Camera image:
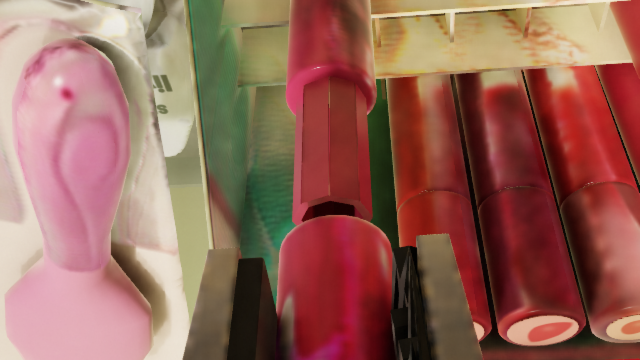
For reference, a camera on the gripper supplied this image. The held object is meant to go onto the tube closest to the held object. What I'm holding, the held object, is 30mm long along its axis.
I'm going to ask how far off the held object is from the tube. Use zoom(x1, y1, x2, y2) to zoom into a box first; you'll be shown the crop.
zoom(190, 90, 460, 360)
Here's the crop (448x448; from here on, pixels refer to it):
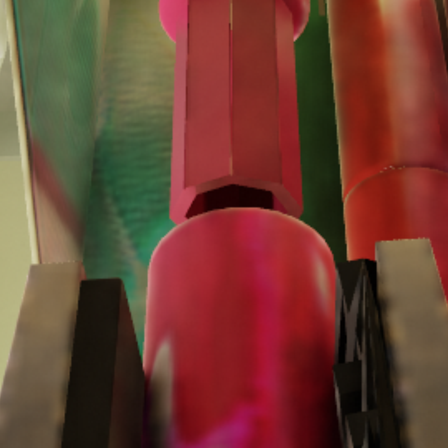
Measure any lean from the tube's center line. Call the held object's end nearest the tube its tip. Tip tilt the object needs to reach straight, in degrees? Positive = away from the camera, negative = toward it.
-12°
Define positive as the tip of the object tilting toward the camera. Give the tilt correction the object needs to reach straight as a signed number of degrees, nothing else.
12
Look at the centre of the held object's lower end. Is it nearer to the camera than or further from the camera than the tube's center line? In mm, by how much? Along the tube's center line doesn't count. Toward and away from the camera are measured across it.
2 mm nearer
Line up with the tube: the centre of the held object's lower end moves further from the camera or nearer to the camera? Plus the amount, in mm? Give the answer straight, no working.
2 mm further
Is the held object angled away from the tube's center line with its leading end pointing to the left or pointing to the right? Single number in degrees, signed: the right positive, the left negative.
-1
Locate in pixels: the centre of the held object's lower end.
(241, 271)
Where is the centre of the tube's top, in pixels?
(235, 214)
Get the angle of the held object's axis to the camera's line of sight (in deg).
47
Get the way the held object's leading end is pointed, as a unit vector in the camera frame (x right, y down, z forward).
[0.00, -0.65, 0.76]
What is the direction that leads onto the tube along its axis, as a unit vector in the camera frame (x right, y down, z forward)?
[0.00, -0.79, 0.61]
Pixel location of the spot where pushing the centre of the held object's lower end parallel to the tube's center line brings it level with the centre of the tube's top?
(240, 201)
